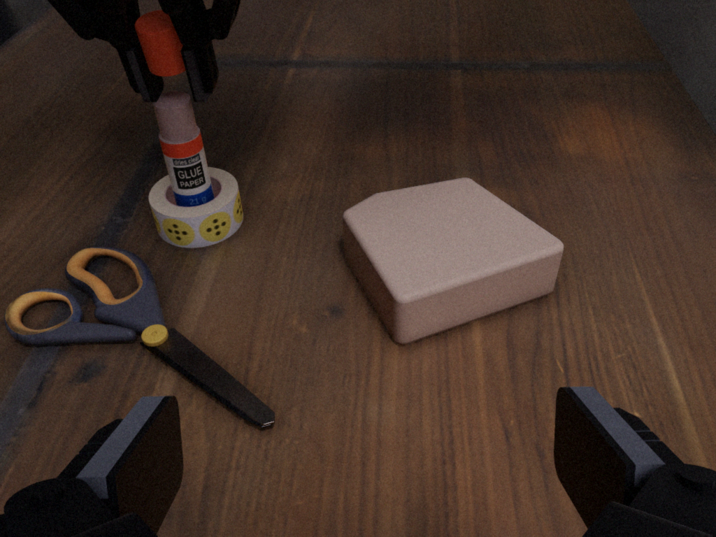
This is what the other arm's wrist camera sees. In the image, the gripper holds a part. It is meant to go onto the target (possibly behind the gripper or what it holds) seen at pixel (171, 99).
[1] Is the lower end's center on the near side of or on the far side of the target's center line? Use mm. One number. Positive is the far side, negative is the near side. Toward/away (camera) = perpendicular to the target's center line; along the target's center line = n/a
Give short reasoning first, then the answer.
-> Lower end at (170, 63), target at (171, 99)
Gap along the axis ≈ 23.0 mm
Pushed straight on, it lands at (178, 98)
Its miss has a component of 0.1 px to the far side
Scale that way ≈ 0.7 px/mm
Offset = 0.1 / 0.7 = 0.1 mm
=> 0.1

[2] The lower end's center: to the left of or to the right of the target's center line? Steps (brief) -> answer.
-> Lower end at (170, 63), target at (171, 99)
Gap along the axis ≈ 23.0 mm
Pushed straight on, it lands at (178, 98)
Its miss has a component of 7.3 px right
Scale that way ≈ 1.6 px/mm
Offset = 7.3 / 1.6 = 4.6 mm
=> Right

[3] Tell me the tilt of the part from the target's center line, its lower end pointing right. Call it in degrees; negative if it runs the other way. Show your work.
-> Lower end at (170, 63)
20 mm back along its center line: (161, 34)
If it were straight, that would be at (163, 31)
The difference has a component of 2.6 px left
At about 1.72 px/mm, that's 2.6 / 1.72 = 1.5 mm
Its rear end leans asin(1.5 / 20) = 4° that way, so its lower end points right
=> 4

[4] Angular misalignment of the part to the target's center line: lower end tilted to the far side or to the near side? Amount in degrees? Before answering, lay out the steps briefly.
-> If it were straight, the part would be seen about 68° from end-on
It's seen about 60° from end-on
Its rear end leans 68 - 60 = 8° to the near side, so its lower end points to the far side
=> 8 degrees to the far side

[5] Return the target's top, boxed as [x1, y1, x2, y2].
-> [152, 91, 190, 108]

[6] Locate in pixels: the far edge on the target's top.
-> (169, 91)

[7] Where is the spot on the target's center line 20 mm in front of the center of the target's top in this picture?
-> (164, 69)

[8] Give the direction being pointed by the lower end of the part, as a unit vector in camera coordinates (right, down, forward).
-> [0.05, 0.63, 0.77]

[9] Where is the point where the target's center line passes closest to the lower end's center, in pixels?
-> (163, 65)

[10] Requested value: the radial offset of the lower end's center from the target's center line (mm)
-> 4.6
